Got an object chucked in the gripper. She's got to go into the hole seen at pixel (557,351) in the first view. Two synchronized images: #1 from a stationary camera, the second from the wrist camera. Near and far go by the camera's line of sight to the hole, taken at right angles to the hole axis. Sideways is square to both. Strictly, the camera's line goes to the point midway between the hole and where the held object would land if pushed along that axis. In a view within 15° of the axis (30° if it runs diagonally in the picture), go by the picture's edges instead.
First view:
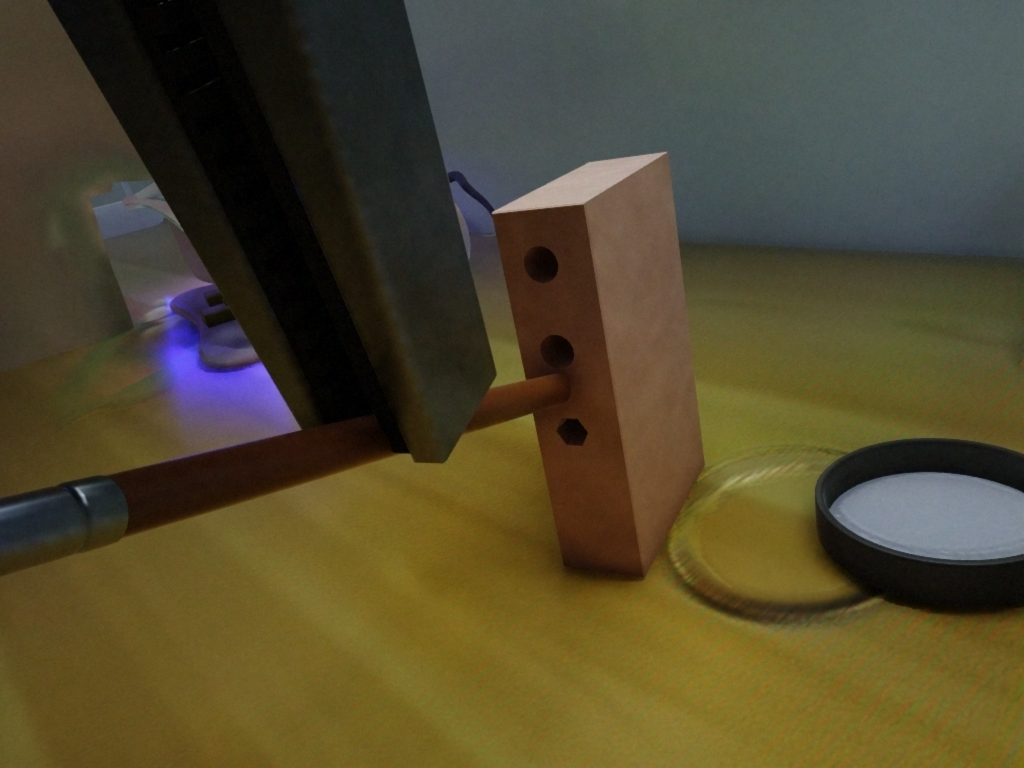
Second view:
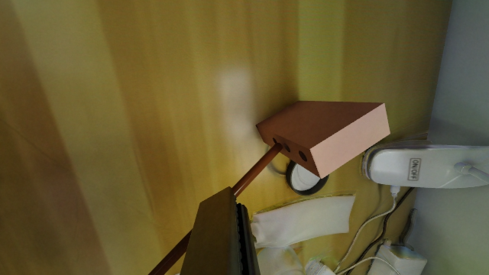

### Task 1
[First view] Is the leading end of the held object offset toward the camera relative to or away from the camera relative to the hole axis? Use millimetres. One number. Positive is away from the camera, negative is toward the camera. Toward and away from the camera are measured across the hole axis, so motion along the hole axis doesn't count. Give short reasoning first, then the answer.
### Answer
The first view: leading end at (558, 389), hole at (557, 351)
The second view: leading end at (279, 145), hole at (286, 147)
Let g be the gap along the axis, d the offset away from the first view's camera, and s the offset downward in the first view
s ≈ 5.8 mm
In the first view it looks 5.2 mm out along the axis: 0.56 g + 0.83 d - 0.03 s = 5.2
In the second view it looks 3.5 mm out along the axis: 0.95 g + 0.06 d + 0.31 s = 3.5
Solving: g = 1.4 mm, d = 5.5 mm
=> 5.5

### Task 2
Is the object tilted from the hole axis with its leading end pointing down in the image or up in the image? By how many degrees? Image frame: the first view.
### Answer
12 deg down

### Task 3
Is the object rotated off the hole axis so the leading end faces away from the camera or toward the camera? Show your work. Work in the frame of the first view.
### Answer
Leading end at (558, 389)
50 mm back along its center line: (440, 420)
If it were straight, that would be at (432, 518)
The difference has a component of 60.6 px toward the camera
At about 4.41 px/mm, that's 60.6 / 4.41 = 13.7 mm
Its rear end leans asin(13.7 / 50) = 16° that way, so its leading end points away from the camera
=> Away
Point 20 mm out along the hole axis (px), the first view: (513, 392)
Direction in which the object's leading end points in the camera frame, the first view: [0.42, -0.09, 0.90]
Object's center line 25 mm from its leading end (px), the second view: (258, 167)
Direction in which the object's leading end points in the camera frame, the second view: [0.68, -0.61, 0.41]
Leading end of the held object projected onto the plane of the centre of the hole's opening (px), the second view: (281, 144)
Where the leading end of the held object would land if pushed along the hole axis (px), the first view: (561, 386)

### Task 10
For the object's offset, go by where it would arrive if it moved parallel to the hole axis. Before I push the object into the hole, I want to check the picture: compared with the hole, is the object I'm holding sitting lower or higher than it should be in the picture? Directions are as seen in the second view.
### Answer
higher

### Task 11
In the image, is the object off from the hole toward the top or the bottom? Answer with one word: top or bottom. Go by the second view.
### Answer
top
